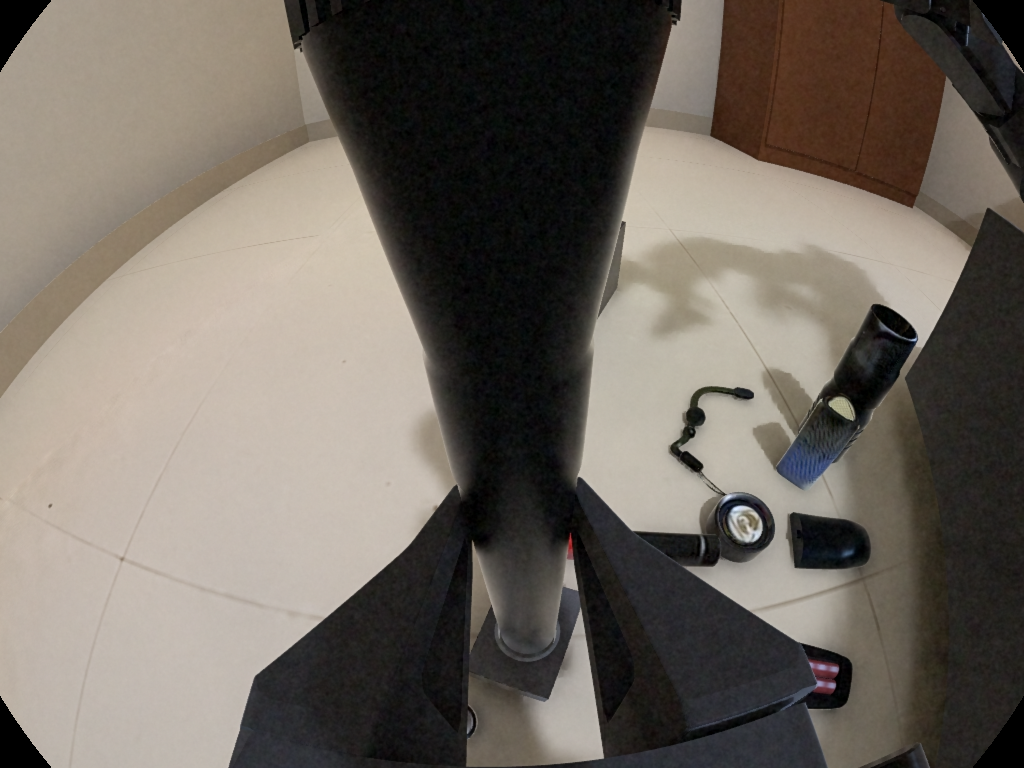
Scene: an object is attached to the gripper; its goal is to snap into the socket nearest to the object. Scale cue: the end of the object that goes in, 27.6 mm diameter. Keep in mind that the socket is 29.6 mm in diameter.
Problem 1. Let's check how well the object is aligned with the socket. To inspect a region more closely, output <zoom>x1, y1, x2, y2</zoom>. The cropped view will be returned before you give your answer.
<zoom>460, 540, 610, 690</zoom>
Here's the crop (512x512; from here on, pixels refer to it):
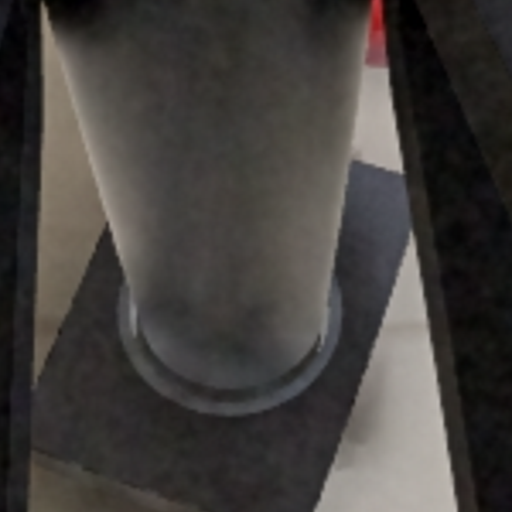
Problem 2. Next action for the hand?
Tilt the object's back end 2° right and 3° toward the bottom of the picture, pivoting on its lower end. Then guide it straight in.
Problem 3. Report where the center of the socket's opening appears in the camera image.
(229, 310)
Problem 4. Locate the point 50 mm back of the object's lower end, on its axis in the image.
(224, 196)
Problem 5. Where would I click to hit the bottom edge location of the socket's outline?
(231, 403)
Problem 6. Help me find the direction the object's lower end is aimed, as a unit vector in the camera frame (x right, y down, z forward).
[0.05, 0.75, 0.66]
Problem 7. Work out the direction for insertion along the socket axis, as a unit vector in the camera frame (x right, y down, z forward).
[0.01, 0.72, 0.69]
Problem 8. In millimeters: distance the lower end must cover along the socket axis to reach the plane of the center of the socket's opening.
Can't tell exactly from nearly end-on: roughly 0 to 13 mm. A side view would help.
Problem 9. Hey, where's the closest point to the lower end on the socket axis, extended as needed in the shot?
(230, 304)
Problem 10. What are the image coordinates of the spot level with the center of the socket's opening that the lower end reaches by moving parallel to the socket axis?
(231, 308)
